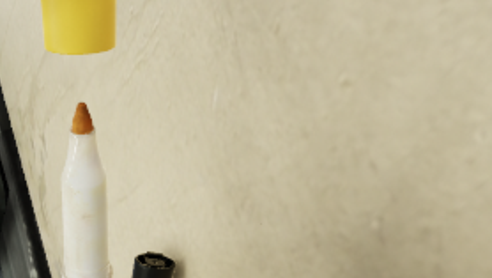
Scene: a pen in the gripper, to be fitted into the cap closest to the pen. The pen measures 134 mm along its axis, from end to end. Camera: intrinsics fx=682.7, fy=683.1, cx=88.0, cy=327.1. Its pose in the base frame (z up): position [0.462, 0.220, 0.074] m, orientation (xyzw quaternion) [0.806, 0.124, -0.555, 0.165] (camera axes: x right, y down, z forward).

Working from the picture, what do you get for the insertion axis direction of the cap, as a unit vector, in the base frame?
[0.14, 0.98, 0.11]
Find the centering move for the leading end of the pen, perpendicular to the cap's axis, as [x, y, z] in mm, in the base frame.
[-0.1, 0.0, -0.2]
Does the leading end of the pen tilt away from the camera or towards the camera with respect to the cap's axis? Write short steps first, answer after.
Leading end at (81, 102)
30 mm back along its center line: (86, 254)
If it were straight, that would be at (88, 269)
The difference has a component of 12.9 px away from the camera
At about 2.59 px/mm, that's 12.9 / 2.59 = 5.0 mm
Its tail end leans asin(5.0 / 30) = 10° that way, so its leading end points towards the camera
So: Towards
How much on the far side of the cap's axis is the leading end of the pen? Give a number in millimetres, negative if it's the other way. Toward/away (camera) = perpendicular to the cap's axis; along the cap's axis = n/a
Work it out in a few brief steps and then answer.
Leading end at (81, 102), cap at (80, 46)
Gap along the axis ≈ 8.3 mm
Pushed straight in, it lands at (79, 47)
Its miss has a component of 0.2 px towards the camera
Scale that way ≈ 1.43 px/mm
Offset = 0.2 / 1.43 = 0.1 mm
So: -0.1
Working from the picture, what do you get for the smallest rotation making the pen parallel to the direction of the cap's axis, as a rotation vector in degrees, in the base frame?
[-3, -1, 9]
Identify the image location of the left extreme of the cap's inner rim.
(49, 48)
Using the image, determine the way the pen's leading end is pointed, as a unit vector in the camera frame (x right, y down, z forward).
[-0.02, -0.73, -0.69]
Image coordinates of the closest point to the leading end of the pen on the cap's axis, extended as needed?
(82, 102)
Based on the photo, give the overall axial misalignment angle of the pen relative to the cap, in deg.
10
